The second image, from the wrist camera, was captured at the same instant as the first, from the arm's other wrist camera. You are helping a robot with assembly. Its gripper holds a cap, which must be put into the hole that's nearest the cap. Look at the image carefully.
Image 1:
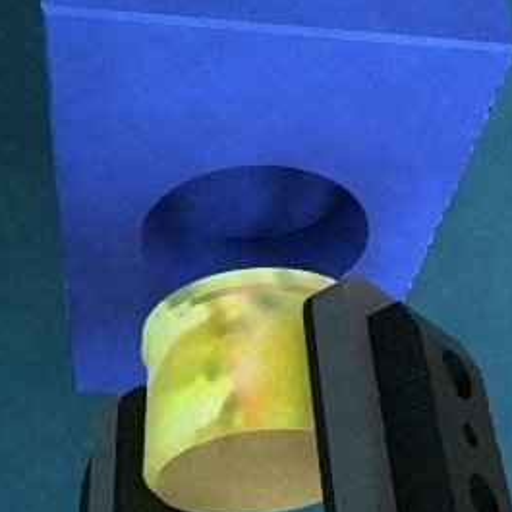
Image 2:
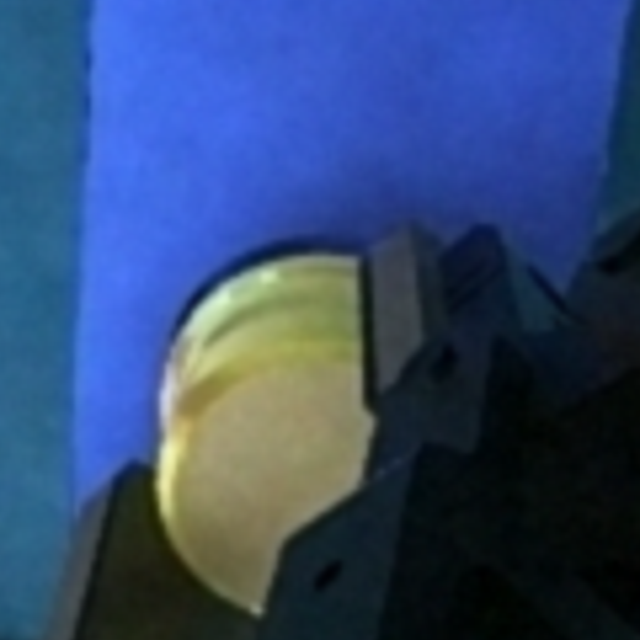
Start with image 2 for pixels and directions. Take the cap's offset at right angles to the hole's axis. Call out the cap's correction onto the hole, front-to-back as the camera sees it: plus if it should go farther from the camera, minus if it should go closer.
+3.7 mm

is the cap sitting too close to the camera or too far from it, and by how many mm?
too close to the camera, 3.7 mm

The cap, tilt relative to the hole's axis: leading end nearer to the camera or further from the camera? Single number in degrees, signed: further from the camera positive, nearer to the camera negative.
0

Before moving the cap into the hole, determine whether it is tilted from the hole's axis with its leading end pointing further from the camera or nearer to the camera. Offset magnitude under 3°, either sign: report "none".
none

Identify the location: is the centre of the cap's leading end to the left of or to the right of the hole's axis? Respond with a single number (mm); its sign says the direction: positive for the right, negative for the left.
0.2
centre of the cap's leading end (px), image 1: (256, 331)
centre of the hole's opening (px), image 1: (255, 241)
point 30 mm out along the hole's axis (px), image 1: (263, 419)
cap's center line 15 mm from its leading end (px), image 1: (262, 423)
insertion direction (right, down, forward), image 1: [-0.07, -0.82, 0.56]
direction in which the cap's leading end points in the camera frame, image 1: [-0.08, -0.82, 0.56]
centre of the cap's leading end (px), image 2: (318, 399)
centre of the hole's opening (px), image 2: (316, 379)
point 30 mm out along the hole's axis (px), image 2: (316, 499)
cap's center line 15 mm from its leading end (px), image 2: (316, 461)
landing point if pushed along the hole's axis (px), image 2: (318, 349)
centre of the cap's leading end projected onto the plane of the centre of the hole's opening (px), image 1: (253, 255)
